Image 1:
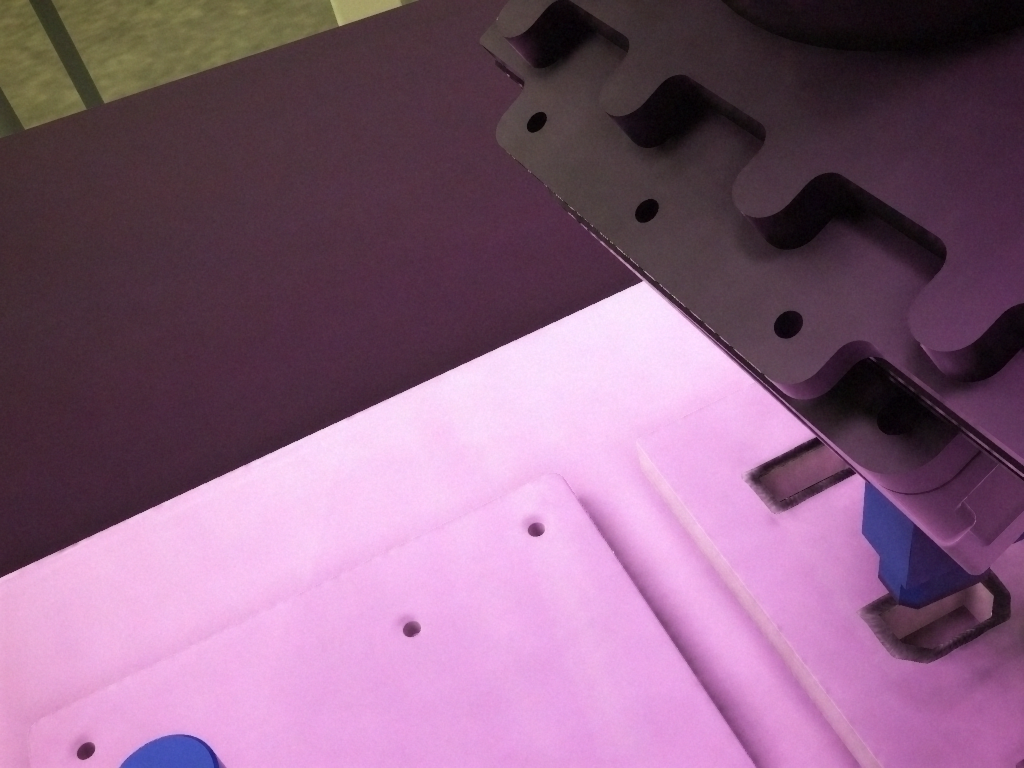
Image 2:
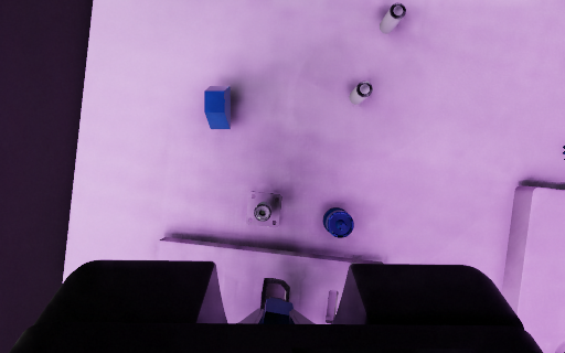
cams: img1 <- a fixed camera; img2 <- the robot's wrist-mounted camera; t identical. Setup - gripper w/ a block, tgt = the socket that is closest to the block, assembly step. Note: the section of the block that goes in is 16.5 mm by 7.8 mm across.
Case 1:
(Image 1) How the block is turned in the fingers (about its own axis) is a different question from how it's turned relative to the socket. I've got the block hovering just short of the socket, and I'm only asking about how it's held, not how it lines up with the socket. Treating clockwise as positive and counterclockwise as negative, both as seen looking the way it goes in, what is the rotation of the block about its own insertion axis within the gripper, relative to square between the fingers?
9°
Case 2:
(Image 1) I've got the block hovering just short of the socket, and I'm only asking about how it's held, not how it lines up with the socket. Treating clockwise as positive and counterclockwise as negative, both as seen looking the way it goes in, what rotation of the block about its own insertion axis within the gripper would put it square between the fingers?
-9°
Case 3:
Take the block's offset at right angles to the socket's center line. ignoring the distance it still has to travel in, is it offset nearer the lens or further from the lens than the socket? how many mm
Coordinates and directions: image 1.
nearer the lens, 1.5 mm
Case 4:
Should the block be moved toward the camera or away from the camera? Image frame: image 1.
away from the camera
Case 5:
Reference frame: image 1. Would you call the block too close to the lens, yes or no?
Yes
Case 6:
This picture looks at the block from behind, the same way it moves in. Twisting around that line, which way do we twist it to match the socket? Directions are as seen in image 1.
Counterclockwise.
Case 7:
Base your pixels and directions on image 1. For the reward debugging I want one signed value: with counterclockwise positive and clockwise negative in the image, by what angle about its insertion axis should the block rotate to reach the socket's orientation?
4°
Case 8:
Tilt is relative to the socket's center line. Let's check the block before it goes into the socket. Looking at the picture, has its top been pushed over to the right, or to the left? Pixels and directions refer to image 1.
Right
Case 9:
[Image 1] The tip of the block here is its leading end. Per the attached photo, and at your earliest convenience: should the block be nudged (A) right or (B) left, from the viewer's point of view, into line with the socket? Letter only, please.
A
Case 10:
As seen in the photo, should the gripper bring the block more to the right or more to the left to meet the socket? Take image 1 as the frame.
It should bring it more to the right.
